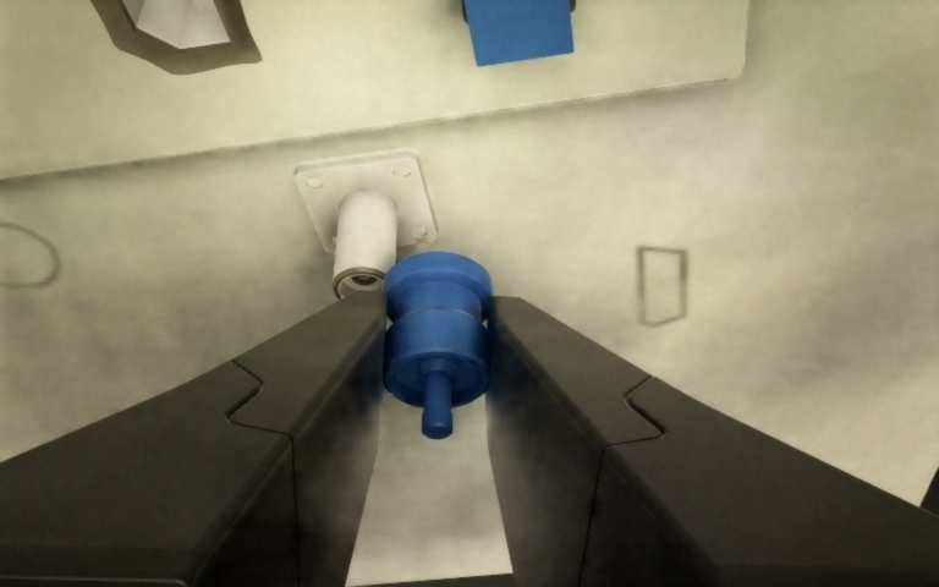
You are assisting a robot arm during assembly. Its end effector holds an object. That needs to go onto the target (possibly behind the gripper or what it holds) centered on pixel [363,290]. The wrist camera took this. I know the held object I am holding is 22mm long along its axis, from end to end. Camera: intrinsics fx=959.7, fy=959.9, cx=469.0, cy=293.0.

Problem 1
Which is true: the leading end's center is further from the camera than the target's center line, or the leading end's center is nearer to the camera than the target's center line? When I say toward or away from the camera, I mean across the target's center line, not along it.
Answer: nearer
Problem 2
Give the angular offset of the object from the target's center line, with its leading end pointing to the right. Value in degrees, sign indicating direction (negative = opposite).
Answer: 0
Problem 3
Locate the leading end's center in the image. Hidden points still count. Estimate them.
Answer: (437, 285)
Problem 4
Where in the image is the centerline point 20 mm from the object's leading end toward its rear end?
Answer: (437, 416)
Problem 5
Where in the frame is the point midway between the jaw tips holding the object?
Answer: (445, 317)
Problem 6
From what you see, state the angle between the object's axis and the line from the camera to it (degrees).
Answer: 51 deg
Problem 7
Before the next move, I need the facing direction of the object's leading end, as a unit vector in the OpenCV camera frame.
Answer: [-0.02, -0.78, 0.63]
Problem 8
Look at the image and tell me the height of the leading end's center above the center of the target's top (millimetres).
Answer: 1 mm
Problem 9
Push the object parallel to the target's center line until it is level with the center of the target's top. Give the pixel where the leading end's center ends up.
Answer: (437, 277)
